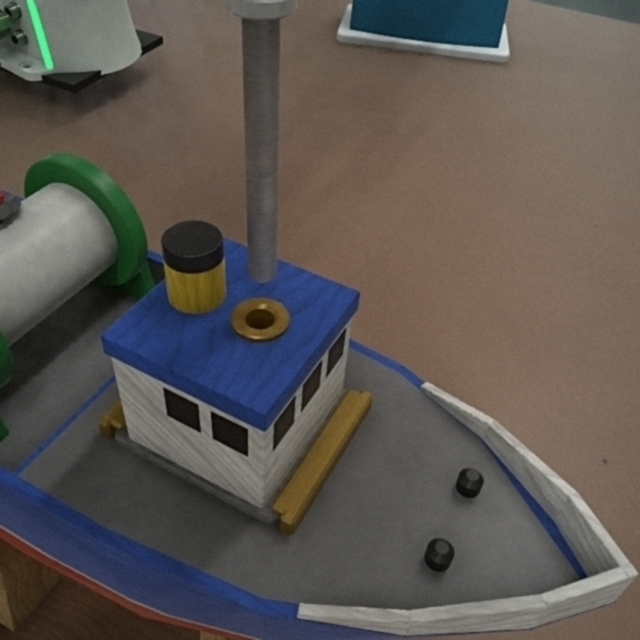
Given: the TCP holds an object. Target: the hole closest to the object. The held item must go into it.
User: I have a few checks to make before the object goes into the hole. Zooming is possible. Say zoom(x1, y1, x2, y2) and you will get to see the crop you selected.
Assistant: zoom(180, 210, 350, 380)
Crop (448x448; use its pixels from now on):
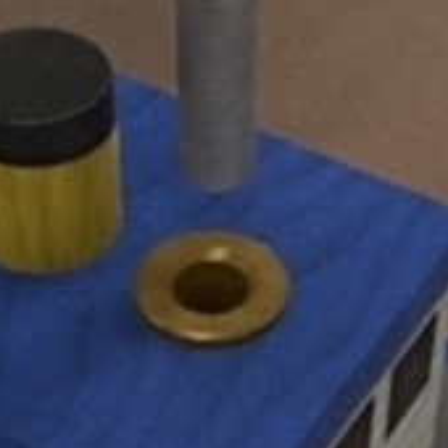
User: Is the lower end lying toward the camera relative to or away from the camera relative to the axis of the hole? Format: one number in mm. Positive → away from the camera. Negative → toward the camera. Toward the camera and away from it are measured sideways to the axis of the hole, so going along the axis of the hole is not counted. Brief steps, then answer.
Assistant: Lower end at (218, 178), hole at (211, 280)
Gap along the axis ≈ 10.5 mm
Pushed straight in, it lands at (217, 251)
Its miss has a component of 29.2 px away from the camera
Scale that way ≈ 6.29 px/mm
Offset = 29.2 / 6.29 = 4.6 mm
Final answer: 4.6
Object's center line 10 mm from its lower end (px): (217, 103)
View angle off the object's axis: 50°
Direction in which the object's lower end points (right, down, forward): [-0.05, 0.72, 0.69]
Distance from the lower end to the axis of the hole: 4.7 mm
